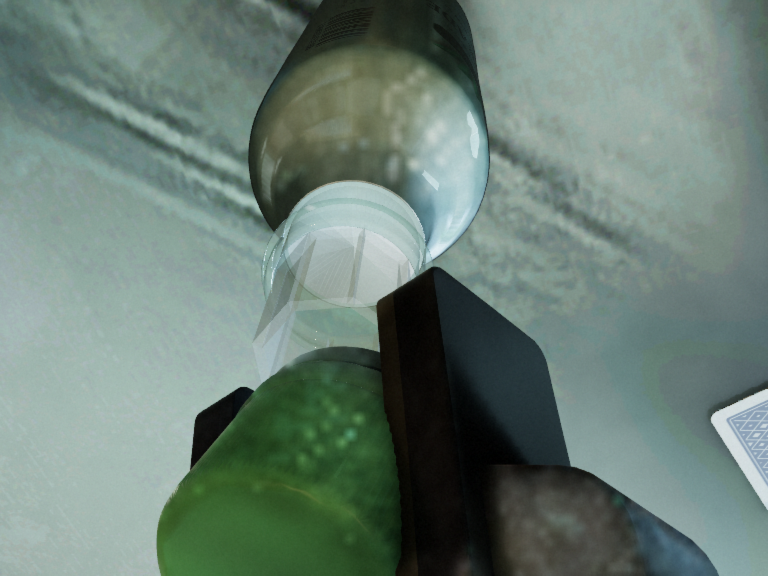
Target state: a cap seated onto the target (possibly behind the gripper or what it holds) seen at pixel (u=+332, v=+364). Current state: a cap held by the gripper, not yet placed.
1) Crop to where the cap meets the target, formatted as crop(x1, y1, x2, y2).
crop(150, 126, 600, 576)
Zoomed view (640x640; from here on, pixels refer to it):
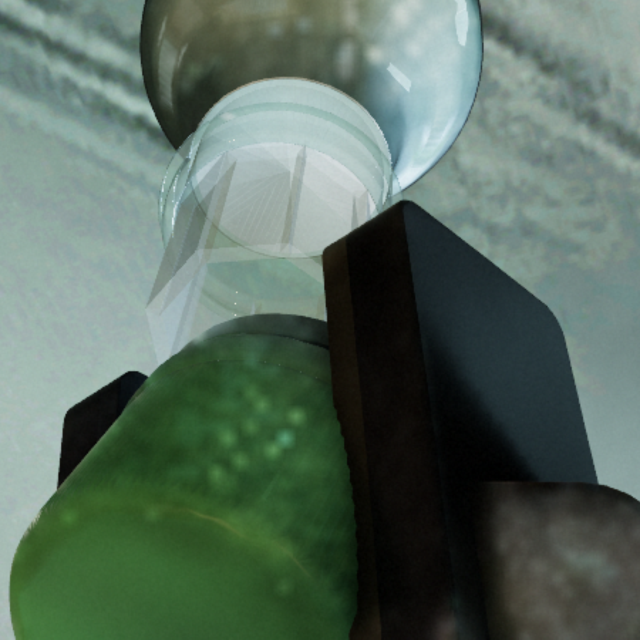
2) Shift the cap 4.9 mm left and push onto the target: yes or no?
No. Swing the cap's rear end 15 deg right and 3 deg to the far side, pivoting on its leading end. Then make that move, and slide it straight on.
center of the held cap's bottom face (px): (300, 453)
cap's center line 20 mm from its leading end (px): (198, 629)
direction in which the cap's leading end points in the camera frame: [0.30, -0.39, 0.87]
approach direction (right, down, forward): [0.05, -0.50, 0.87]
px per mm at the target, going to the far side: 9.1
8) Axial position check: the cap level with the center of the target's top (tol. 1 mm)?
no
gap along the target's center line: 14.8 mm
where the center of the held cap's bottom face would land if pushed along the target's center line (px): (313, 343)
